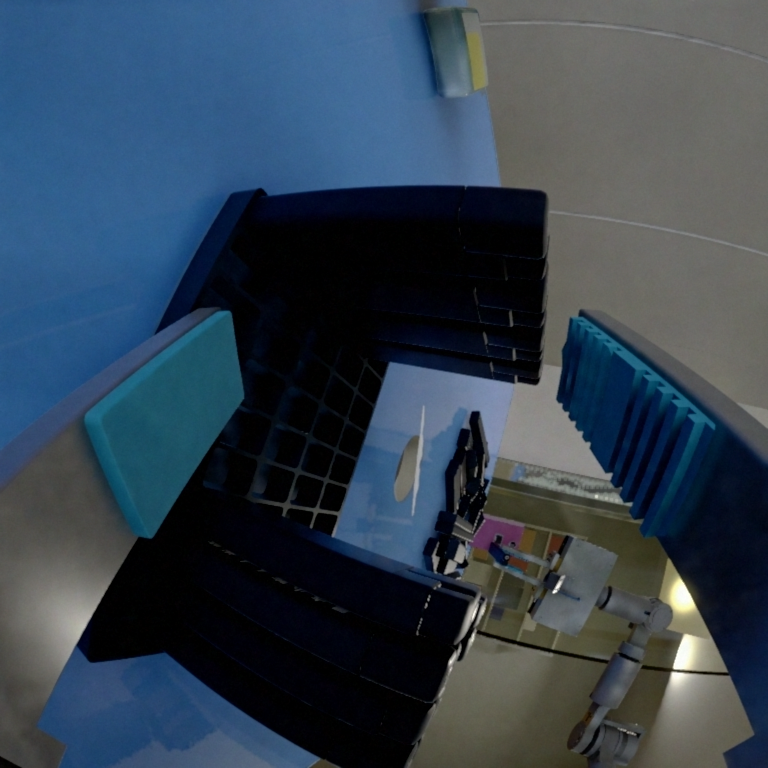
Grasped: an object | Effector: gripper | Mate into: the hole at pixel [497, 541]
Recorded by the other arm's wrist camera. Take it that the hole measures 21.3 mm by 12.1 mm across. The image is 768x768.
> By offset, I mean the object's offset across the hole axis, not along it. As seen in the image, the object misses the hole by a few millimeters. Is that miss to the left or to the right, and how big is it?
To the left, 9 mm

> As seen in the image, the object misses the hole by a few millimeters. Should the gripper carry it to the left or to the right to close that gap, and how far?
To the right, 9 mm

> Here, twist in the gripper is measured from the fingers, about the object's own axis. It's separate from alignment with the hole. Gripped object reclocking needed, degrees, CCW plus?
-10.5°

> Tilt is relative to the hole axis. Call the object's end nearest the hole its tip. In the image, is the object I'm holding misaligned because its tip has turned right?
No

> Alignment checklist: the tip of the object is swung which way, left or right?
left

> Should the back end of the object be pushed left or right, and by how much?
Left, 22.5°

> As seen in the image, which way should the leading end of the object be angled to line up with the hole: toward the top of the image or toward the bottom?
bottom

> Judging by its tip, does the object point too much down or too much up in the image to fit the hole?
up

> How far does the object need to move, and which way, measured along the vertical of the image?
10 mm toward the top
